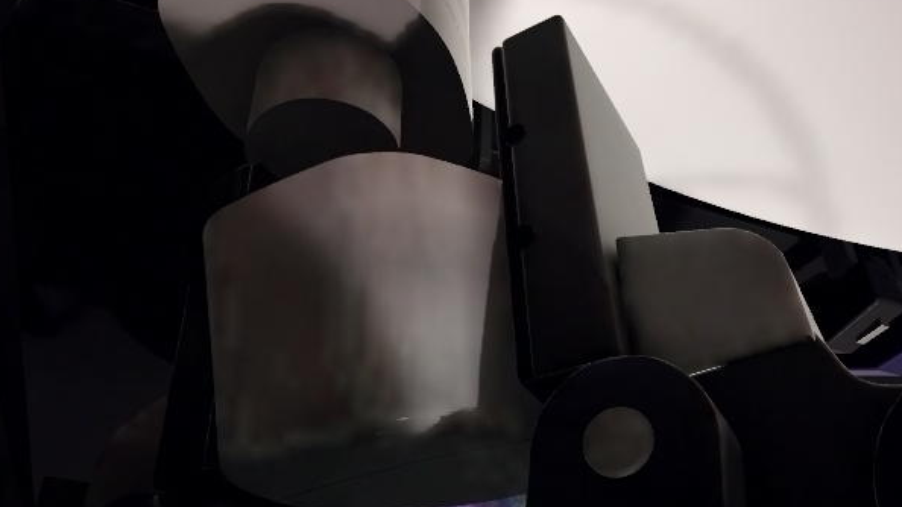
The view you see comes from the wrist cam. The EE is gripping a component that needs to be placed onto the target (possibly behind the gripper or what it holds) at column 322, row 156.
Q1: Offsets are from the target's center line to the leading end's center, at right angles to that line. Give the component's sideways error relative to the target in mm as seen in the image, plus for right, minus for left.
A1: +10.4 mm
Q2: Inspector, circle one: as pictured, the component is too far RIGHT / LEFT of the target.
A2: Right
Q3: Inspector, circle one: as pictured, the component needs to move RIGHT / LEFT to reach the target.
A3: Left
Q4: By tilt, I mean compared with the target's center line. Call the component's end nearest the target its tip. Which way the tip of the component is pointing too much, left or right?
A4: It points too much to the left.
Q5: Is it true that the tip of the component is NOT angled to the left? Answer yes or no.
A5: no
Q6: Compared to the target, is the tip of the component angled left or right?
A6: Left.
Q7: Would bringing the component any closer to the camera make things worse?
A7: Yes
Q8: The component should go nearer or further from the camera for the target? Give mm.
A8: Further, 5.1 mm.
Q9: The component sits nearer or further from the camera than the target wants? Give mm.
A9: Nearer, 5.1 mm.
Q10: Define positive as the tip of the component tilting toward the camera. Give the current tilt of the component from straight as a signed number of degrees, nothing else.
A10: 12
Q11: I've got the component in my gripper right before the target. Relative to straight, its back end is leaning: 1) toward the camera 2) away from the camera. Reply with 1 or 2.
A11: 2
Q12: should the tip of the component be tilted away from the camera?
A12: yes
